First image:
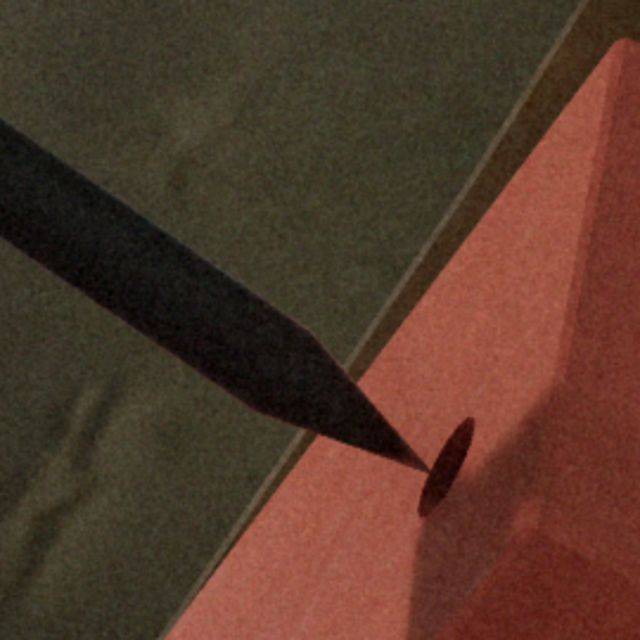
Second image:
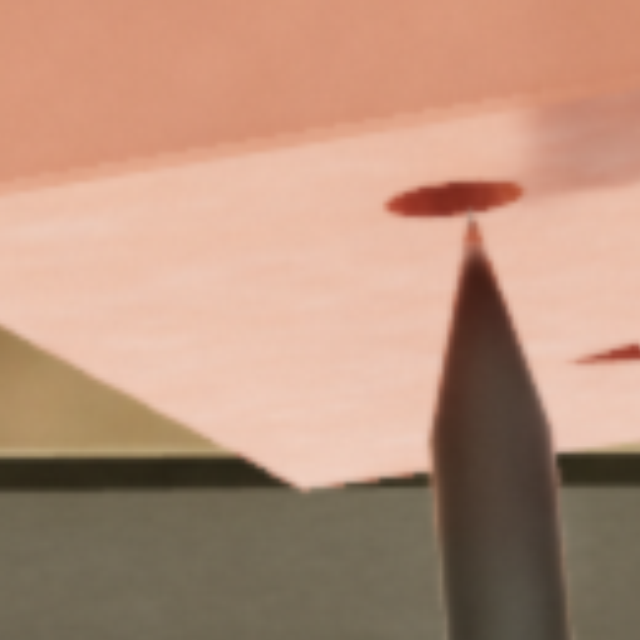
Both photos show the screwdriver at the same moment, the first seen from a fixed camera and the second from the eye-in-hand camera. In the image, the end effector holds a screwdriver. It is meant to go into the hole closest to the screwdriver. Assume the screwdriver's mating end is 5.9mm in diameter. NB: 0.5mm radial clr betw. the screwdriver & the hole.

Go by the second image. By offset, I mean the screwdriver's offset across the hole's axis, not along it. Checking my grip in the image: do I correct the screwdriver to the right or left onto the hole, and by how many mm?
Left, 0.7 mm

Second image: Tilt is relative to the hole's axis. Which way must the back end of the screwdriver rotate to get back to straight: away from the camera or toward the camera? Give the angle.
Away from the camera, 9°
